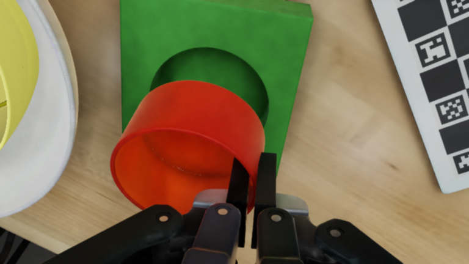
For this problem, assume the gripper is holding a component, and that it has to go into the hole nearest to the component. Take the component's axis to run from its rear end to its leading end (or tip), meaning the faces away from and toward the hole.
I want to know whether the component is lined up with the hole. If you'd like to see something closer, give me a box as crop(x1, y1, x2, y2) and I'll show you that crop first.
crop(90, 0, 350, 260)
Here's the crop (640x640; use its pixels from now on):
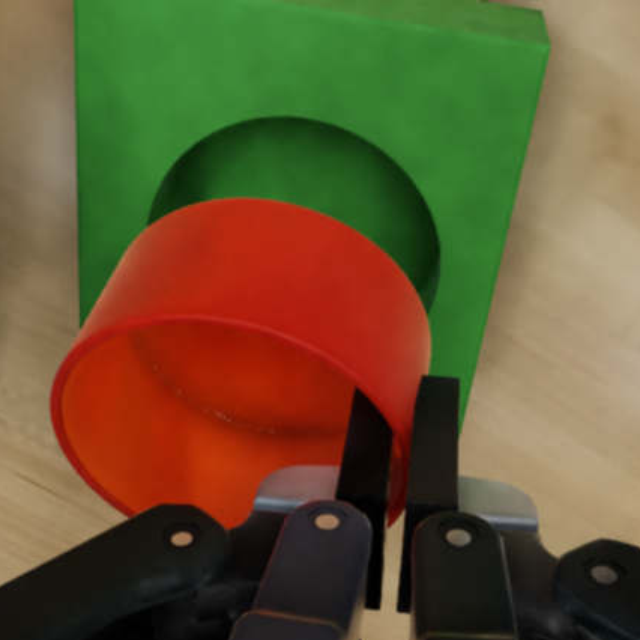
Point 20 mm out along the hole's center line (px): (275, 304)
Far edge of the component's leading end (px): (238, 416)
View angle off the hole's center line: 28.2°
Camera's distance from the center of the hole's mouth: 21.6 cm
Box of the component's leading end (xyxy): [122, 193, 429, 426]
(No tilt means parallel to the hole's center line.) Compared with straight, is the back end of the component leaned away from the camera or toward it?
Away from the camera
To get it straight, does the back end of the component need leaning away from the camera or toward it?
Toward the camera
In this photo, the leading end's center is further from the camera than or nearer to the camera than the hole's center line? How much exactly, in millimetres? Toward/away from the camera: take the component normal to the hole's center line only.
Nearer, 2.8 mm
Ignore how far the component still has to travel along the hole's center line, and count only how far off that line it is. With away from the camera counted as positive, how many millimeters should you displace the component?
2.8 mm
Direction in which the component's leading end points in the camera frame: [0.16, -0.67, 0.72]
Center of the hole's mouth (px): (291, 260)
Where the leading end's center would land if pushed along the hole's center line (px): (299, 251)
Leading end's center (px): (273, 322)
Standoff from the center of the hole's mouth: 31.4 mm
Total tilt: 12.8°
